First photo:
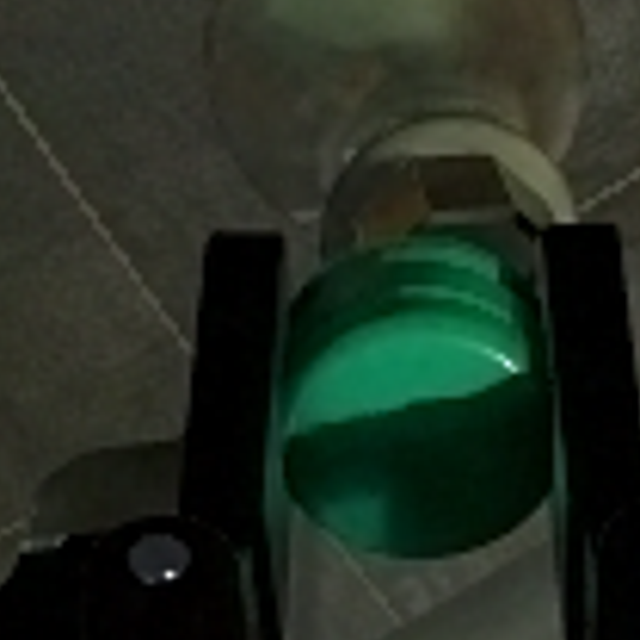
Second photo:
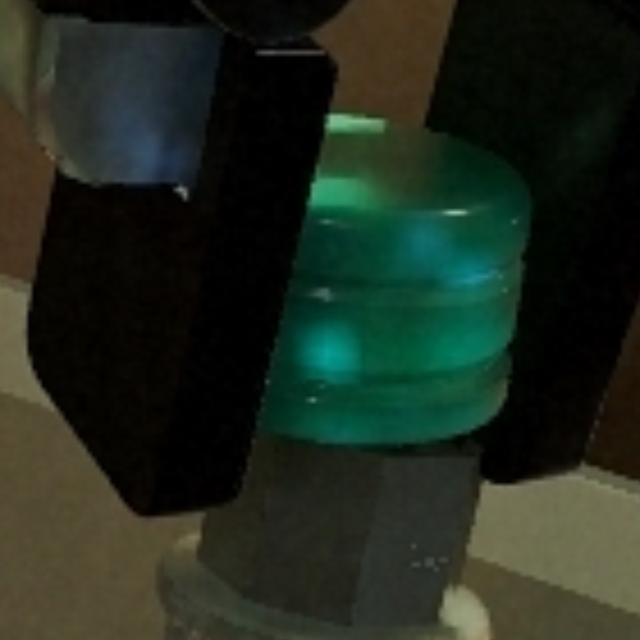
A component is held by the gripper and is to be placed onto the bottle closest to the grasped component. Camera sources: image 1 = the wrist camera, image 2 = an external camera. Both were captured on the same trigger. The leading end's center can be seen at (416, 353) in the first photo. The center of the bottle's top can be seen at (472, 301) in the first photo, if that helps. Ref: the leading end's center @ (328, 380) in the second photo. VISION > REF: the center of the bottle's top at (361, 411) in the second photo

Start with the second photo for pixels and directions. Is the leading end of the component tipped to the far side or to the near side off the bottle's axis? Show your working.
Leading end at (328, 380)
10 mm back along its center line: (346, 251)
If it were straight, that would be at (355, 249)
The difference has a component of 2.6 px to the near side
At about 3.01 px/mm, that's 2.6 / 3.01 = 0.9 mm
Its back end leans asin(0.9 / 10) = 5° that way, so its leading end points to the far side
Final answer: Far side
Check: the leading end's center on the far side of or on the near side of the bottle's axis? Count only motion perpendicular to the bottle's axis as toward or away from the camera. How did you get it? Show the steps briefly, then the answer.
The second photo: leading end at (328, 380), bottle at (361, 411)
The first photo: leading end at (416, 353), bottle at (472, 301)
Let g be the gap along the axis, d the offset away from the second photo's camera, and s the offset to the right in the second photo
s ≈ -2.9 mm
In the second photo it looks 1.8 mm out along the axis: 0.96 g + 0.28 d = 1.8
In the first photo it looks -6.5 mm across the axis (right is positive): 0.77 d + 0.63 s = -6.5
Solving: g = 3.6 mm, d = -6.1 mm
Final answer: Near side
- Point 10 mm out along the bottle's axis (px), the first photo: (488, 349)
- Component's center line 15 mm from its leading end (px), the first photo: (420, 438)
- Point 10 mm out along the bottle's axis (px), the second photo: (388, 286)
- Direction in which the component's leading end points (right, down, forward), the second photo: [-0.11, 0.92, 0.37]
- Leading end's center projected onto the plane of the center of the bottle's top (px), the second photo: (319, 426)
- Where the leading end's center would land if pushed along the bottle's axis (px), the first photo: (412, 335)
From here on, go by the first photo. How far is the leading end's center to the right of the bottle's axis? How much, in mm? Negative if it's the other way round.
-6.4
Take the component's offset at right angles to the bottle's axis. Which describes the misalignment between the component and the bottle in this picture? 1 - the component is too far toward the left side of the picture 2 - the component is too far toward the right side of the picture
1
